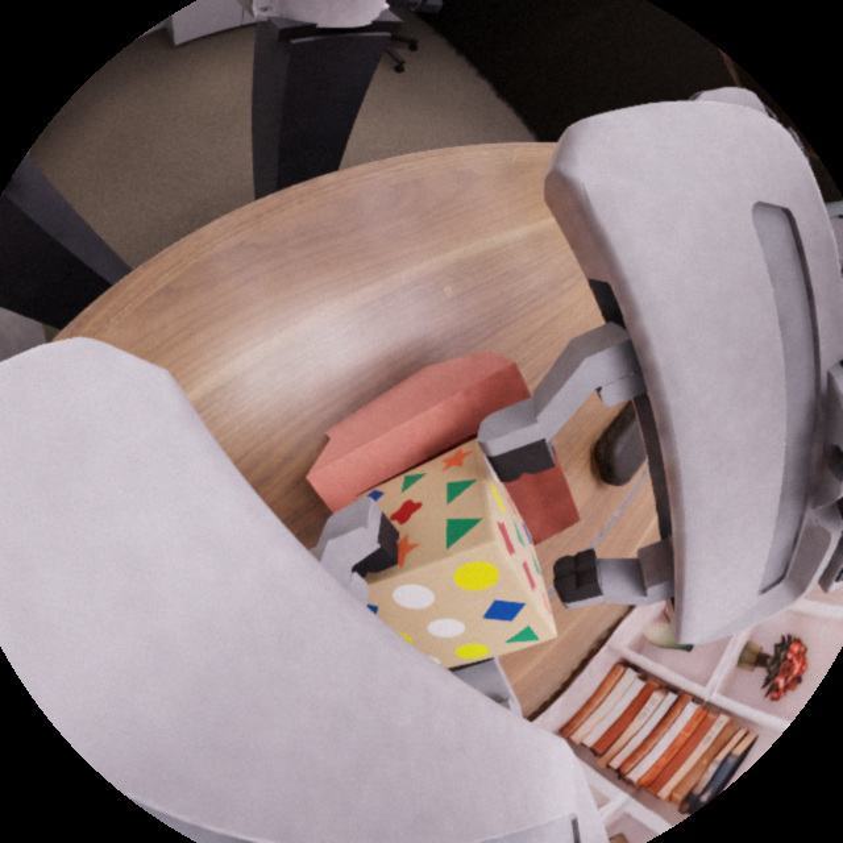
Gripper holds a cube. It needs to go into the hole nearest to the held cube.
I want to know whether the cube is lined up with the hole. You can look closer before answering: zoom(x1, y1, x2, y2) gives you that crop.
zoom(250, 330, 620, 700)
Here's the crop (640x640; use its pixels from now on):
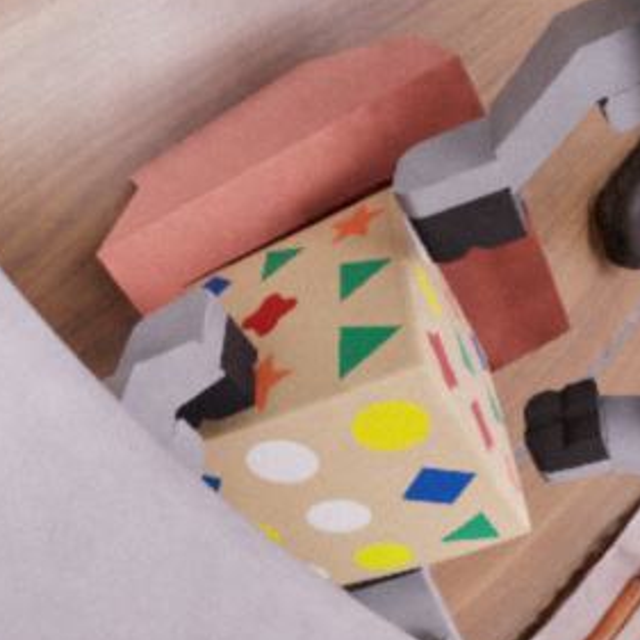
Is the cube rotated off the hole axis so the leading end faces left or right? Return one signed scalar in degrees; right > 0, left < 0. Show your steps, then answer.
Leading end at [341, 322]
50 mm back along its center line: [339, 488]
If it were straight, that would be at [365, 474]
The difference has a component of 28.2 px left
At about 5.55 px/mm, that's 28.2 / 5.55 = 5.1 mm
Its tail end leans asin(5.1 / 50) = 6° that way, so its leading end points right
Final answer: 6
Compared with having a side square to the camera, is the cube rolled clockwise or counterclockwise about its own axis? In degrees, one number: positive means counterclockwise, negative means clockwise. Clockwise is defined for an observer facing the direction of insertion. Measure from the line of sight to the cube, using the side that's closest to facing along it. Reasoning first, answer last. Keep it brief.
Across its leading end, its midline runs from [248, 360] to [444, 276]
Square to the camera, that would run from [230, 321] to [452, 320]
So it's rolled about 29° counterclockwise
Final answer: 29
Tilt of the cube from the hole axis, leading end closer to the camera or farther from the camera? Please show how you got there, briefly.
If it were straight, the cube would be seen about 35° from end-on
It's seen about 39° from end-on
Its tail end leans 39 - 35 = 4° farther from the camera, so its leading end points closer to the camera
Final answer: closer
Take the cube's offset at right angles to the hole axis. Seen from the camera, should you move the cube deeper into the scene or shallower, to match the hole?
Deeper
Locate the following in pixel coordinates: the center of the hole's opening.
[338, 321]
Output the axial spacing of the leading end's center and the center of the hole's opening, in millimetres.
4.5
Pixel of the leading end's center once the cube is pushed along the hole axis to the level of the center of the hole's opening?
[339, 313]
